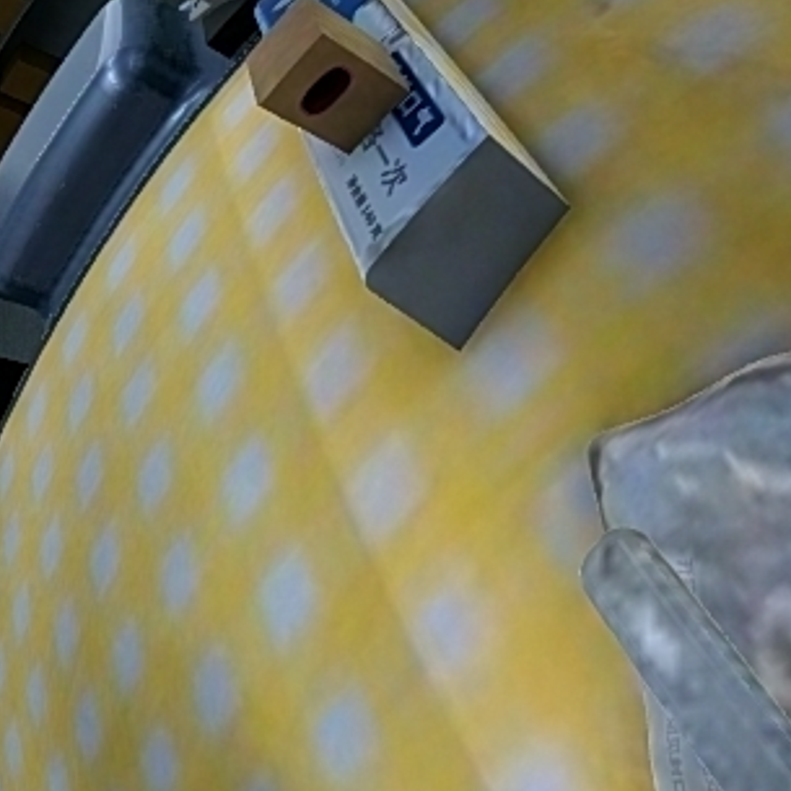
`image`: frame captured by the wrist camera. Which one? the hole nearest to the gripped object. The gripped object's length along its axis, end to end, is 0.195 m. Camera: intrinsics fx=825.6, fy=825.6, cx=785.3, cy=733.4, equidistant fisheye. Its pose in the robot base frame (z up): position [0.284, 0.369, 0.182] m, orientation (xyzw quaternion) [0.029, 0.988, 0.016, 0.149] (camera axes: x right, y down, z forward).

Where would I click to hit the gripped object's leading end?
[601, 541]
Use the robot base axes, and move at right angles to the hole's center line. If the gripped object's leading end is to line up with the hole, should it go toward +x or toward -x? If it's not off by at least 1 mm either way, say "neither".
+x
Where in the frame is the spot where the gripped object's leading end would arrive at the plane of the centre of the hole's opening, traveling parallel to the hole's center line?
[362, 75]
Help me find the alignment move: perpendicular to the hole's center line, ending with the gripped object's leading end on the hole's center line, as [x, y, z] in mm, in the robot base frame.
[8.5, 4.4, 5.0]
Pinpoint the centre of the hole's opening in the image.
[326, 91]
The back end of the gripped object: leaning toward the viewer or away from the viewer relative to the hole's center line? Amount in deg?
11.9° toward
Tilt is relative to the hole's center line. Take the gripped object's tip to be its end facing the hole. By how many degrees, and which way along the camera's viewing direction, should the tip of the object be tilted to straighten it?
11.9° toward the camera
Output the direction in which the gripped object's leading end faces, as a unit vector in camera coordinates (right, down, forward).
[-0.55, -0.77, 0.31]
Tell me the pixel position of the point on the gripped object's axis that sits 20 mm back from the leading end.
[658, 625]
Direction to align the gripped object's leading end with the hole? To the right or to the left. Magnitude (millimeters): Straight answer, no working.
10.7 mm left
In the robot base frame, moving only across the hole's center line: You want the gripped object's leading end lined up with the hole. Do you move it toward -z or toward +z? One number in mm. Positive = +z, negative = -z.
+5.0
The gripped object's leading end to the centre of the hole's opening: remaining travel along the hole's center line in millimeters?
172.0 mm
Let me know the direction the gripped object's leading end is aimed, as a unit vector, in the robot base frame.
[0.58, -0.80, -0.16]
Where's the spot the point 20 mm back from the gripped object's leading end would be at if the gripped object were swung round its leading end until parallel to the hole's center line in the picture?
[654, 639]
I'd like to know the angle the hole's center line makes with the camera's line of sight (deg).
29.0
